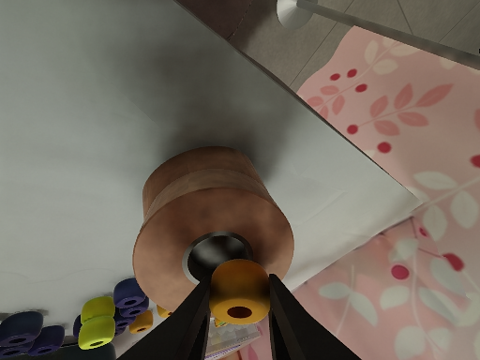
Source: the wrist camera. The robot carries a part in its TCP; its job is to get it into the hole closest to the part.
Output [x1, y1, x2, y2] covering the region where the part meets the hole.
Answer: [170, 170, 340, 340]
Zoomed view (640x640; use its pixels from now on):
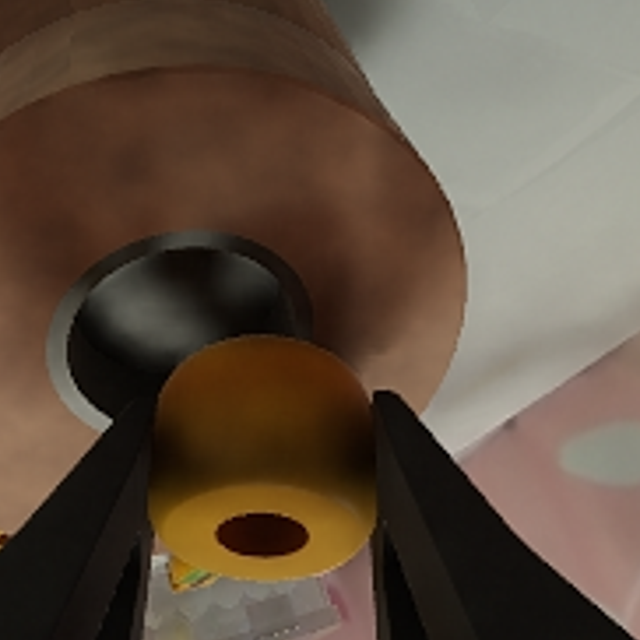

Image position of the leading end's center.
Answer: (265, 388)

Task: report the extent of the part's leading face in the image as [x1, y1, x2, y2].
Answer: [168, 328, 362, 440]

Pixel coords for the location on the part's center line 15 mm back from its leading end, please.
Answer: (262, 505)

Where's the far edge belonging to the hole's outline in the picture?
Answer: (201, 427)

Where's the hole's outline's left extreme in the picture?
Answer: (69, 370)

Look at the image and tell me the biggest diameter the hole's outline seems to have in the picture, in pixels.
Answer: 232 px

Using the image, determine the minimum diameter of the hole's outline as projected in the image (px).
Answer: 180 px

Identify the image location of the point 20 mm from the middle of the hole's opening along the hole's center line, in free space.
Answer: (200, 471)

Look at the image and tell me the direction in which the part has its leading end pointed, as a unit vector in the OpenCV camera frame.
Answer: [0.02, -0.57, 0.82]

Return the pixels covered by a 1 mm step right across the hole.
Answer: 7.7

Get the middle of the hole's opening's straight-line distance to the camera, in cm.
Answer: 11.5 cm

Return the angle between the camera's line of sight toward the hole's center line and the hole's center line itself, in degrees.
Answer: 42°

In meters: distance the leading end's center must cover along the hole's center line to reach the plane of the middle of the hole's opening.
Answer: 0.0034 m

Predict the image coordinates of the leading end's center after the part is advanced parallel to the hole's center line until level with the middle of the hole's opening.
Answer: (260, 369)

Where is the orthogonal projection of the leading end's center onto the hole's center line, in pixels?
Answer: (186, 362)

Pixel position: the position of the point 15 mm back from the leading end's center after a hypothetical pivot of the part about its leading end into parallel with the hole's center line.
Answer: (288, 485)

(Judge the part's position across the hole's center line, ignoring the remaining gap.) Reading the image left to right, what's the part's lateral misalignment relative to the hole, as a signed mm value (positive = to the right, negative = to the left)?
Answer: +9.4 mm

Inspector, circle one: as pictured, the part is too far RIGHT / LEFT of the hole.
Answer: Right

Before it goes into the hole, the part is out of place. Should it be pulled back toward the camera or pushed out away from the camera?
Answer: Pulled back

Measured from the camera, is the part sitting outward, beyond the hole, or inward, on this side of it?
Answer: Outward

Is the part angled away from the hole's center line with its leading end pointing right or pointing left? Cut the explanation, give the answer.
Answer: Right

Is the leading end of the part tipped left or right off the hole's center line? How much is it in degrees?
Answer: Right, 13°

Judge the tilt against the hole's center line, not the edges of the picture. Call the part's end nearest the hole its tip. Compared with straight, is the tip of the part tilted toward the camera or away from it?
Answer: The tip is tilted 12° toward the camera.

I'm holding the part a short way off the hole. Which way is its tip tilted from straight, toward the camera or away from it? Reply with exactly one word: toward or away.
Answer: toward
